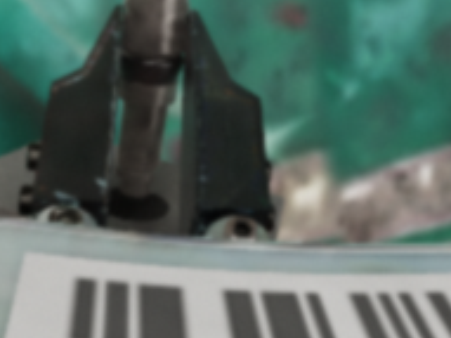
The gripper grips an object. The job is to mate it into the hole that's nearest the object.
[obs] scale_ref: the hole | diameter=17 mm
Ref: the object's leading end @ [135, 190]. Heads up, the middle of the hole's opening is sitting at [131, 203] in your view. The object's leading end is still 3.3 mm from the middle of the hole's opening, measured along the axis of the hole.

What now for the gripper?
It's lined up and straight, so push it straight in.
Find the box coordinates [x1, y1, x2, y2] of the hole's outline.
[93, 187, 169, 221]
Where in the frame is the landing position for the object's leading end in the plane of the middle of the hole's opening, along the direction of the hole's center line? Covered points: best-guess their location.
[133, 203]
